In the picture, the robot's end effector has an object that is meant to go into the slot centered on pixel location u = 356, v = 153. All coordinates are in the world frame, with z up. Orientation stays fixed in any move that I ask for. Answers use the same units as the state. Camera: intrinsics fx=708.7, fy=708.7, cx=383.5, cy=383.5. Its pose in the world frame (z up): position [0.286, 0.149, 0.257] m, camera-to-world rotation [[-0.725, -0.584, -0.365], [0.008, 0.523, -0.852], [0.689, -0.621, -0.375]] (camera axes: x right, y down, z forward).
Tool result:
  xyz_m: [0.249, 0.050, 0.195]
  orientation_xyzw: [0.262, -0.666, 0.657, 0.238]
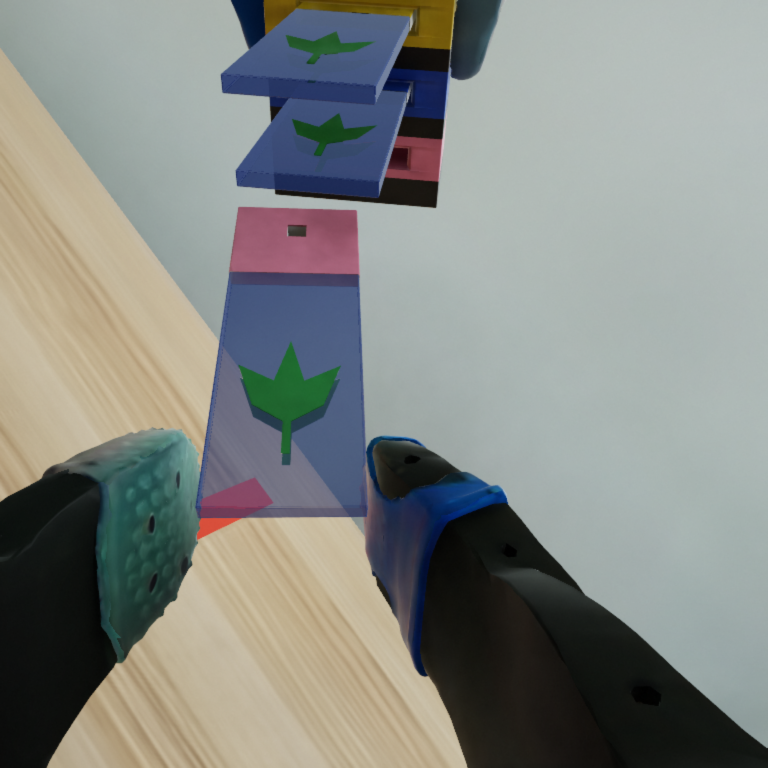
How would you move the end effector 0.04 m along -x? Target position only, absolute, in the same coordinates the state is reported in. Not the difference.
[0.209, 0.050, 0.195]

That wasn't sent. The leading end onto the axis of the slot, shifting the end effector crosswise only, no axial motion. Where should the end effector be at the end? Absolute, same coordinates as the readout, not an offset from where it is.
[0.244, 0.051, 0.201]
